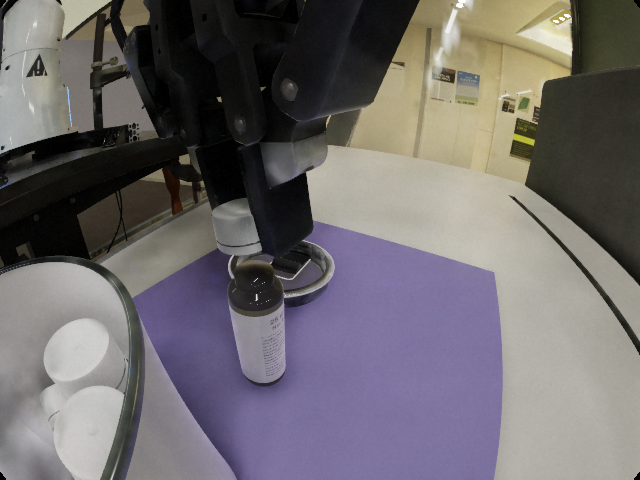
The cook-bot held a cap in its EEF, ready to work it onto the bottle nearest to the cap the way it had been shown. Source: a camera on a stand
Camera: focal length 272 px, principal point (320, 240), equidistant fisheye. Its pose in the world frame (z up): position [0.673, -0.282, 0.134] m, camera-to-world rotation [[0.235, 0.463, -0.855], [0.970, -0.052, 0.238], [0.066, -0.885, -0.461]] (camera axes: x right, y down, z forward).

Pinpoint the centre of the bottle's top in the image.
(253, 270)
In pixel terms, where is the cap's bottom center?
(246, 241)
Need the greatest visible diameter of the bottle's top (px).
39
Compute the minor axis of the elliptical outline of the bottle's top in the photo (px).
22
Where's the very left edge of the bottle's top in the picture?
(233, 271)
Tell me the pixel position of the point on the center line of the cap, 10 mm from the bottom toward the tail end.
(242, 215)
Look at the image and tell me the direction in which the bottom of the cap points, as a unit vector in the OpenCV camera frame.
[0.05, 0.89, 0.45]
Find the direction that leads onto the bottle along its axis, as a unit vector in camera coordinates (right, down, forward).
[-0.07, 0.89, 0.46]
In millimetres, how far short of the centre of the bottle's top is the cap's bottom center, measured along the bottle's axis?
15 mm
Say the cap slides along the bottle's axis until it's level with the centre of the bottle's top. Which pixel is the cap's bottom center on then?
(249, 274)
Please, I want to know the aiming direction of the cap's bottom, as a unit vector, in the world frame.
[0.04, 0.11, -0.99]
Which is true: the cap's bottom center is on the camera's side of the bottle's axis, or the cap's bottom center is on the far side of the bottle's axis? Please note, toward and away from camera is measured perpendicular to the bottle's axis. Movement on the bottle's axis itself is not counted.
camera's side
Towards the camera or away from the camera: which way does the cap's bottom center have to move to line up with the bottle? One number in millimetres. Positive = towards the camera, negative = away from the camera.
-3
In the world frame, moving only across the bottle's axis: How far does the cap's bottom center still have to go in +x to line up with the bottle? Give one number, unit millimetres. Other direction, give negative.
-3
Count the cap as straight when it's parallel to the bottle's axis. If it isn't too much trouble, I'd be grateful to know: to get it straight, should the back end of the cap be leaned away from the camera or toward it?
Toward
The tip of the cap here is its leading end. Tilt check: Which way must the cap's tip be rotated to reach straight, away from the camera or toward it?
The tip must be rotated 2.3° away from the camera.
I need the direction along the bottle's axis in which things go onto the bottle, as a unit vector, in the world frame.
[0.00, 0.00, -1.00]
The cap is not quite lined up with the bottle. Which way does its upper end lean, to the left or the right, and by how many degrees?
To the left, 6.5°
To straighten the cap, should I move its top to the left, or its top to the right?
Top to the right
